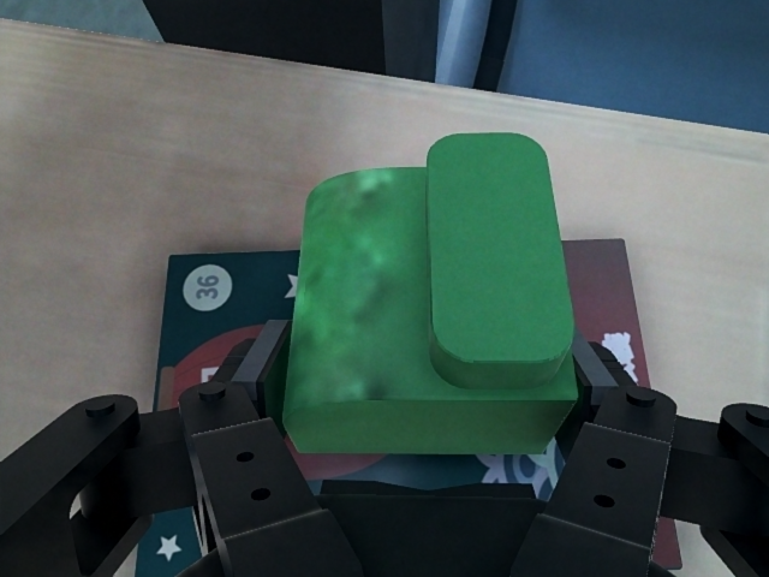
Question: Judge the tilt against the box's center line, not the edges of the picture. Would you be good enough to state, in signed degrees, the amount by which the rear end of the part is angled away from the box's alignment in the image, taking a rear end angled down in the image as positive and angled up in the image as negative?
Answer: -12°

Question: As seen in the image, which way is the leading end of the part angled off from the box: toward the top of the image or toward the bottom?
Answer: bottom

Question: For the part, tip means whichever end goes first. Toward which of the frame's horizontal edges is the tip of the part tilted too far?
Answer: Toward the bottom edge

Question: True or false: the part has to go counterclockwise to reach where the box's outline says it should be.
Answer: True.

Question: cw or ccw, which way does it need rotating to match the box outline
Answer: ccw

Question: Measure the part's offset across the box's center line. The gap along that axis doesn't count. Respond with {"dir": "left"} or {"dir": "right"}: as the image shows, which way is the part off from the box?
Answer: {"dir": "right"}

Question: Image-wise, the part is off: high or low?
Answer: High

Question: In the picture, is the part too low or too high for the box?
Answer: It's too high in the picture.
